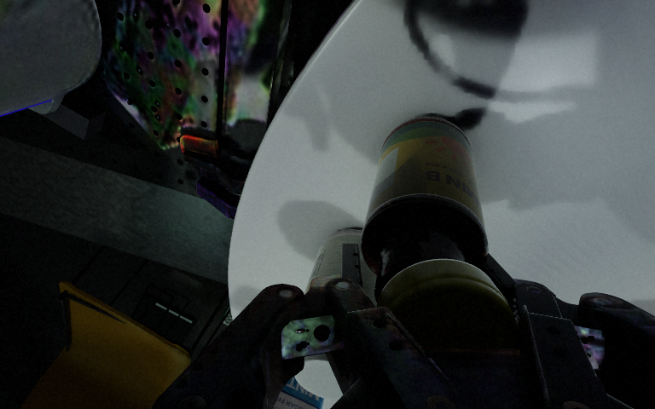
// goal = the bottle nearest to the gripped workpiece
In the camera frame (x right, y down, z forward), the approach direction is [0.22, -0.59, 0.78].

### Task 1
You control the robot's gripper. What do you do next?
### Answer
Tilt the gripped workpiece's rear end 12° left and 12° farther from the camera, pivoting on its leading end. Move the gripped workpiece 6 mm left and 4 mm farther from the camera. Then guide it straight on.
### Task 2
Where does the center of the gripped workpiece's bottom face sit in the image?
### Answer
[436, 310]
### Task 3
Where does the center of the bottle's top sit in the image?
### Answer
[420, 298]
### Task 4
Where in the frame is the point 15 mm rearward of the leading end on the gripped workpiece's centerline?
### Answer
[449, 345]
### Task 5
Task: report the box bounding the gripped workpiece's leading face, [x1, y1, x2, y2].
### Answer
[376, 258, 499, 356]
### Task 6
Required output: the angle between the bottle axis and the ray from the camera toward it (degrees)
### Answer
50°
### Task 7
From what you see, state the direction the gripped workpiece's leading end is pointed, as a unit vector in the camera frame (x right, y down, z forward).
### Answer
[0.04, -0.39, 0.92]
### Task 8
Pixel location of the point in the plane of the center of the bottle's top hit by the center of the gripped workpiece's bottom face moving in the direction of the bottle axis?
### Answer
[436, 291]
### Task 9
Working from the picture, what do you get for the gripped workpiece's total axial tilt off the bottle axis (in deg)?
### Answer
17°
